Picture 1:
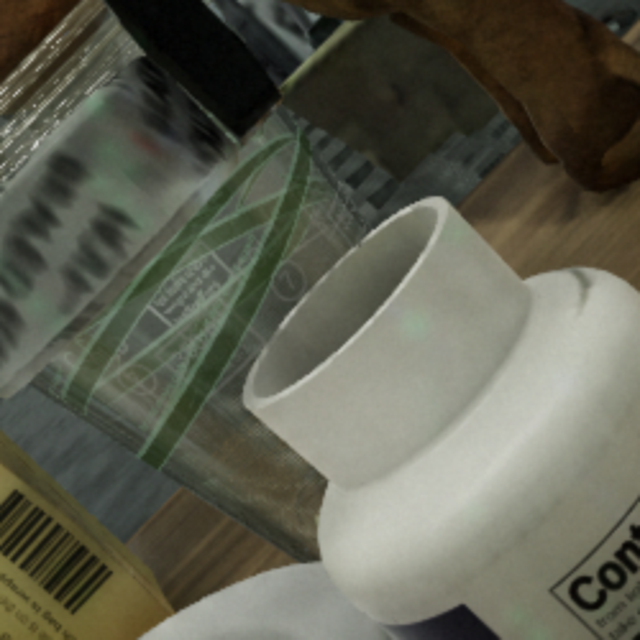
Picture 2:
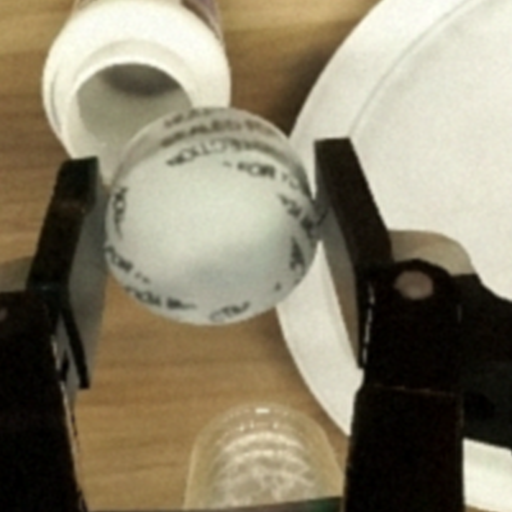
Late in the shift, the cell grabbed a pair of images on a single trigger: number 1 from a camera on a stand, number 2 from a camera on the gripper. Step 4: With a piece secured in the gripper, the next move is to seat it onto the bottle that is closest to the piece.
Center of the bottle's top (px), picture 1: (342, 299)
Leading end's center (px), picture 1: (124, 279)
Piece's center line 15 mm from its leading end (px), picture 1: (28, 186)
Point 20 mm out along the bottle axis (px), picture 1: (210, 172)
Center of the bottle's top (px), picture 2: (131, 124)
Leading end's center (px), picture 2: (208, 189)
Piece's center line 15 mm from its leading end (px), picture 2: (211, 235)
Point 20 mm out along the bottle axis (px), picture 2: (125, 164)
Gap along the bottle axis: 17 mm
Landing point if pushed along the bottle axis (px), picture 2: (205, 152)
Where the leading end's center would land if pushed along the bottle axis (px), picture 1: (235, 384)
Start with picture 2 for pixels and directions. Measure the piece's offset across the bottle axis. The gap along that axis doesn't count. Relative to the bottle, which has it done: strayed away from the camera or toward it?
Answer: away
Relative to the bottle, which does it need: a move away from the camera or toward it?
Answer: toward
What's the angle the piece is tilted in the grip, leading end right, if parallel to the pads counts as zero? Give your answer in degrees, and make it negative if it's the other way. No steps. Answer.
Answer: -0.8
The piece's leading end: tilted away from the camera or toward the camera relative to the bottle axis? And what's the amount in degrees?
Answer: Toward, 5.4°
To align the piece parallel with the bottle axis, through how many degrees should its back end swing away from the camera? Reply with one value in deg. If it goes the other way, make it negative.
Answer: -5.4
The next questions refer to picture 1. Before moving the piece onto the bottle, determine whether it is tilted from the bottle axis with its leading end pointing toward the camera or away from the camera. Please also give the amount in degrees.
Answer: Toward, 5.3°
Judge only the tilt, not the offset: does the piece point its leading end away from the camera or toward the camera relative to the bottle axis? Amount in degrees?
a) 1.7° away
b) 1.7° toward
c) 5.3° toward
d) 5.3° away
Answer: c
